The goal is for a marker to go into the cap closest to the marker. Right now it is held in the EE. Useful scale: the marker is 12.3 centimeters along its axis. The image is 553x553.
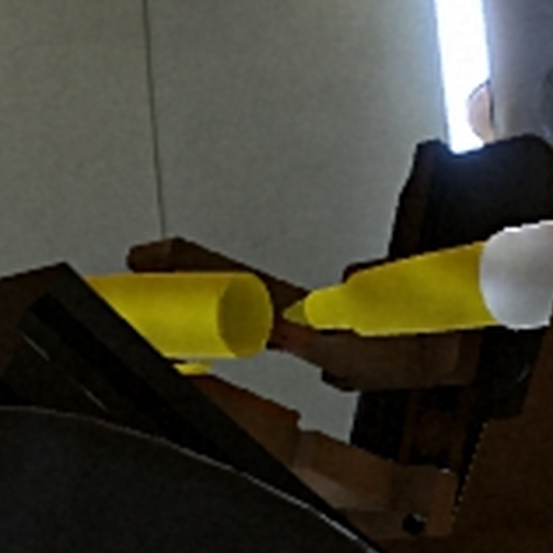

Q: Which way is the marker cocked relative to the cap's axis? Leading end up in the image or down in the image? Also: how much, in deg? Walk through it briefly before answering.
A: Leading end at (285,314)
30 mm back along its center line: (463,287)
If it were straight, that would be at (473,311)
The difference has a component of 23.5 px up in the image
At about 8.06 px/mm, that's 23.5 / 8.06 = 2.9 mm
Its rear end leans asin(2.9 / 30) = 6° that way, so its leading end points down in the image
Answer: down, 6°

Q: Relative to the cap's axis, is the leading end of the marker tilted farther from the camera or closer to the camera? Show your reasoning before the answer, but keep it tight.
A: If it were straight, the marker would be seen about 51° from end-on
It's seen about 48° from end-on
Its rear end leans 51 - 48 = 3° closer to the camera, so its leading end points farther from the camera
Answer: farther

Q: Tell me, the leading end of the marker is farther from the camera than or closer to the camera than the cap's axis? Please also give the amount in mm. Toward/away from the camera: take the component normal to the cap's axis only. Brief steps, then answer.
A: Leading end at (285,314), cap at (245,314)
Gap along the axis ≈ 15.3 mm
Pushed straight in, it lands at (205,315)
Its miss has a component of 40.0 px closer to the camera
Scale that way ≈ 4.49 px/mm
Offset = 40.0 / 4.49 = 8.9 mm
Answer: closer, 8.9 mm
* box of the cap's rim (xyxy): [219, 277, 269, 352]
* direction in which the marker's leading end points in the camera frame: [-0.83, 0.23, 0.52]
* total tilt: 7°
